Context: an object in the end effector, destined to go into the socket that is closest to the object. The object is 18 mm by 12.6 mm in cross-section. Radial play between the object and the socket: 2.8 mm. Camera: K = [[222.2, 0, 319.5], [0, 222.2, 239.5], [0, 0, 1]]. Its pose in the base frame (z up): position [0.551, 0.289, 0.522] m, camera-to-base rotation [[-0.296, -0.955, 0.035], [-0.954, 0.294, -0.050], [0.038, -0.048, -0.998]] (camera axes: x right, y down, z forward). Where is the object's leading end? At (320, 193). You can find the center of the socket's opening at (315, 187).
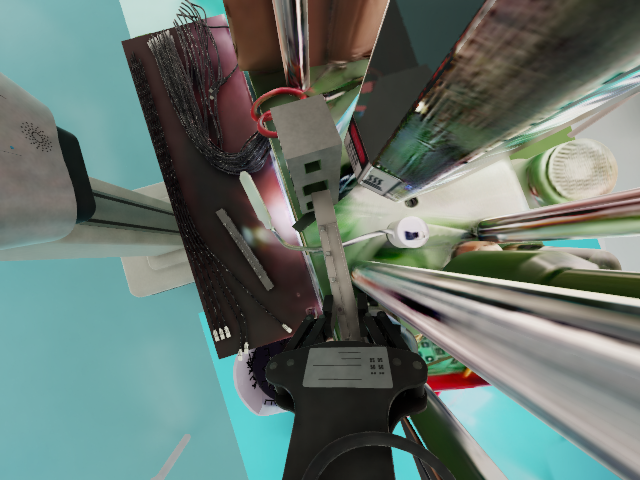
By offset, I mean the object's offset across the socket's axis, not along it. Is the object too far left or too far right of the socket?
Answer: right

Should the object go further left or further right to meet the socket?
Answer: left

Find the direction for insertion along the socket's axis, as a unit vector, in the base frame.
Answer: [0.97, 0.00, -0.25]

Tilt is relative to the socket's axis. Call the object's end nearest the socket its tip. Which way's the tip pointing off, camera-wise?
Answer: Toward the camera.

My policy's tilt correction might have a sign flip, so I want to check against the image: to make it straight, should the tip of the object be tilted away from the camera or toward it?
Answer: The tip should be tilted away from the camera.

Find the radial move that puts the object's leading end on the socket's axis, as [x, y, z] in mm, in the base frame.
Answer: [0.0, 2.5, -0.1]

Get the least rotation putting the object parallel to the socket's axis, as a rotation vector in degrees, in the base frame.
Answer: [1, 5, 5]

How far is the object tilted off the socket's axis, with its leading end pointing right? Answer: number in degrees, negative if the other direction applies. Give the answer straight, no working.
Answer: 6

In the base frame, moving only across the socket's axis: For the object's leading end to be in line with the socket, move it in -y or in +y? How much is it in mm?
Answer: +y, 3 mm

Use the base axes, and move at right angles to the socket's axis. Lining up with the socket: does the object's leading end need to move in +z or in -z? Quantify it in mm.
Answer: 0 mm

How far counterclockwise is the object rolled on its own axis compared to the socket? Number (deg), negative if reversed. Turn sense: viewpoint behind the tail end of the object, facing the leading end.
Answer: -1

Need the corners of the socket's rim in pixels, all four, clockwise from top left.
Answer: (302, 186), (327, 179), (327, 189), (304, 195)

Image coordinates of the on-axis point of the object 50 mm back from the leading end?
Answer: (331, 243)

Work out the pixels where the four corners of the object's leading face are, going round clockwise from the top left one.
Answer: (310, 192), (329, 188), (329, 194), (311, 197)

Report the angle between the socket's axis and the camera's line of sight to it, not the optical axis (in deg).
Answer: 60°

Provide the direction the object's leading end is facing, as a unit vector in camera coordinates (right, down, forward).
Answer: [-0.20, -0.96, 0.21]

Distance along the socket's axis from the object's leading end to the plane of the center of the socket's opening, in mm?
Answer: 7 mm

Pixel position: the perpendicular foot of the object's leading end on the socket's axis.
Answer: (317, 194)

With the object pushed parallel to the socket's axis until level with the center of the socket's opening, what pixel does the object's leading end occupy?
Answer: (318, 187)
